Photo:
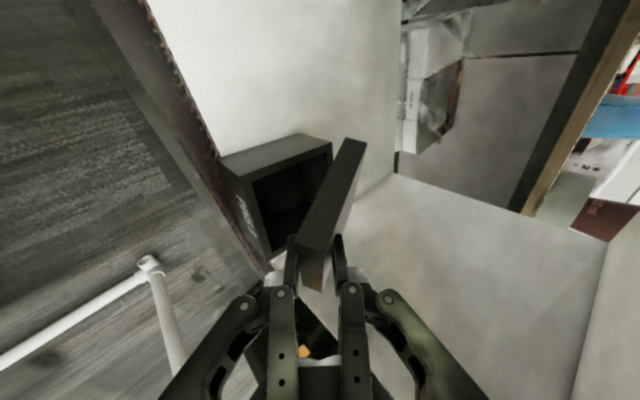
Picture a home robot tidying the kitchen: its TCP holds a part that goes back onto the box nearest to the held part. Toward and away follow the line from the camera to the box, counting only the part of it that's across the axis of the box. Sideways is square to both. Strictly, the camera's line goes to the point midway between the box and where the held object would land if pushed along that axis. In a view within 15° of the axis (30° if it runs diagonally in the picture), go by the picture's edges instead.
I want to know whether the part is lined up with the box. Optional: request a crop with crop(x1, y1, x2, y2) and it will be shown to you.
crop(180, 60, 440, 320)
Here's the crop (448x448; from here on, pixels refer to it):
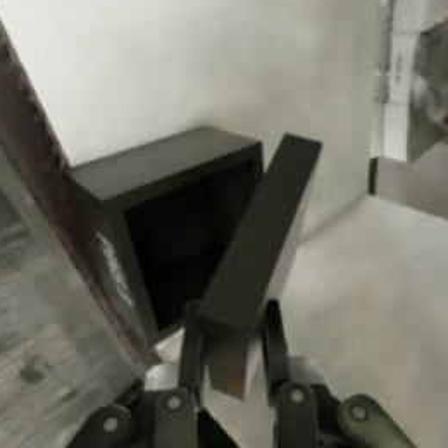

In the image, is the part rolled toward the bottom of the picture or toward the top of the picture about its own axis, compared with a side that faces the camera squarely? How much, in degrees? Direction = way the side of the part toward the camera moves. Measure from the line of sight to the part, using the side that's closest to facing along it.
29° up

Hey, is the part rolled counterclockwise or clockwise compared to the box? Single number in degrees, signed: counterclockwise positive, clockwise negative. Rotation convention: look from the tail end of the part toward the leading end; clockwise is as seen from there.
+15

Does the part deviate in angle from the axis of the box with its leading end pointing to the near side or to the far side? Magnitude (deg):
29° to the near side

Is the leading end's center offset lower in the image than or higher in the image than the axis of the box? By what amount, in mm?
1.3 mm higher

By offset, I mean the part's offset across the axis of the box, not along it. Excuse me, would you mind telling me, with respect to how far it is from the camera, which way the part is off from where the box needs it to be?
Too near the camera

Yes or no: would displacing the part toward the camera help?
No

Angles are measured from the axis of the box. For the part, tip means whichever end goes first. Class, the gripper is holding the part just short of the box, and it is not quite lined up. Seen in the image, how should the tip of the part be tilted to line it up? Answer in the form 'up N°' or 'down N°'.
up 14°

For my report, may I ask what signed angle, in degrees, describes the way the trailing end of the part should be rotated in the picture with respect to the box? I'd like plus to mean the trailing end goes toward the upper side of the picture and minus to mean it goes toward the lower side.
-14°

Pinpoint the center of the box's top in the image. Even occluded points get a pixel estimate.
(205, 246)

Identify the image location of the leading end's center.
(245, 269)

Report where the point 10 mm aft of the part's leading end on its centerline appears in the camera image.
(263, 276)

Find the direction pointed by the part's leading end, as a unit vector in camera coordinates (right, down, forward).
[-0.93, -0.30, 0.20]

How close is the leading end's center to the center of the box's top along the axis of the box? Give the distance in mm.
39.5 mm

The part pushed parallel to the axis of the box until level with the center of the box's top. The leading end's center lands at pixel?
(201, 240)
